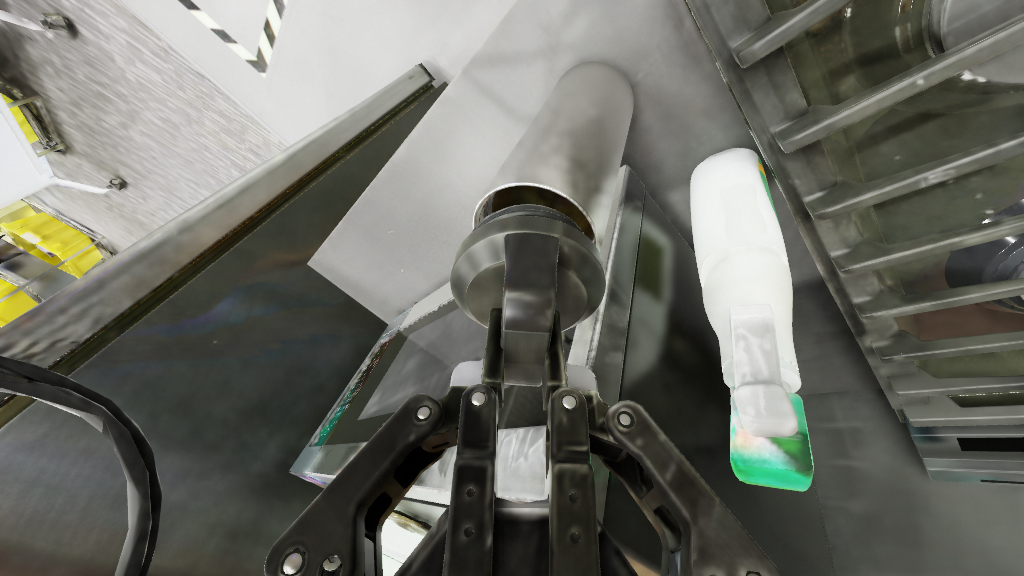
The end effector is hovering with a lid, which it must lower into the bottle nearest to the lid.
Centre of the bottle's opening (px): (532, 241)
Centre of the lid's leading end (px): (528, 251)
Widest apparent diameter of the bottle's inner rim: 125 px
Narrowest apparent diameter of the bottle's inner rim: 94 px
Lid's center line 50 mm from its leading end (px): (525, 326)
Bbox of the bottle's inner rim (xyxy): [474, 185, 595, 285]
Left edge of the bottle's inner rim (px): (474, 216)
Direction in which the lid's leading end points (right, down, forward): [0.06, -0.74, 0.67]
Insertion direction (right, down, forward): [0.31, -0.71, 0.63]
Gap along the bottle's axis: 10 mm
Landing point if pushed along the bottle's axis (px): (533, 240)
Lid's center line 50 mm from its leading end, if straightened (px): (497, 322)
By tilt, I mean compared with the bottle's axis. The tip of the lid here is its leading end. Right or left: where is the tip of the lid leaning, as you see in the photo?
left
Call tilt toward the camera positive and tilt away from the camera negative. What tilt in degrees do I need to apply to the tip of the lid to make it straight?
+4°
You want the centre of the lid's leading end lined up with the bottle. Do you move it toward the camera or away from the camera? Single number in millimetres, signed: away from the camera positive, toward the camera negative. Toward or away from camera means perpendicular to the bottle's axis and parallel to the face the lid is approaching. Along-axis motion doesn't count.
1
